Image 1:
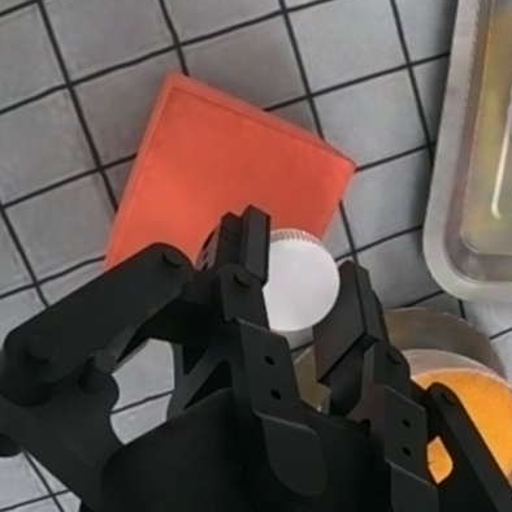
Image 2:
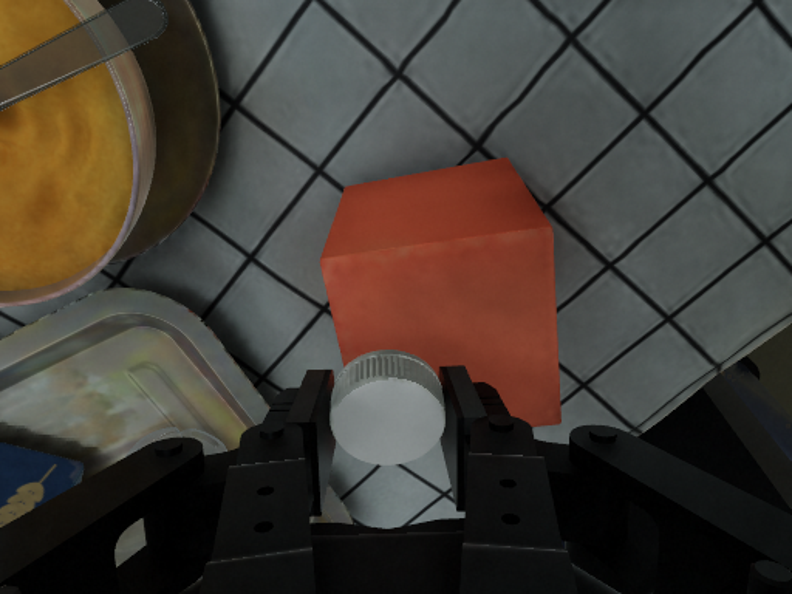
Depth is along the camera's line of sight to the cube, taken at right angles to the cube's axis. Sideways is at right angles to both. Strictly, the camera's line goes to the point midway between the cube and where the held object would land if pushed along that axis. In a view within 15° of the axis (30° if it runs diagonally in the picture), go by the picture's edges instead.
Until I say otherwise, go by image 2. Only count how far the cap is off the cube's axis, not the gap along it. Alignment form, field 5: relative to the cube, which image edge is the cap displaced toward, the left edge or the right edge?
Left edge

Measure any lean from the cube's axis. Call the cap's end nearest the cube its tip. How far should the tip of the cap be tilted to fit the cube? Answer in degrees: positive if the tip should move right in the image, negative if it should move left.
+3°

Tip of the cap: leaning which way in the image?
Left
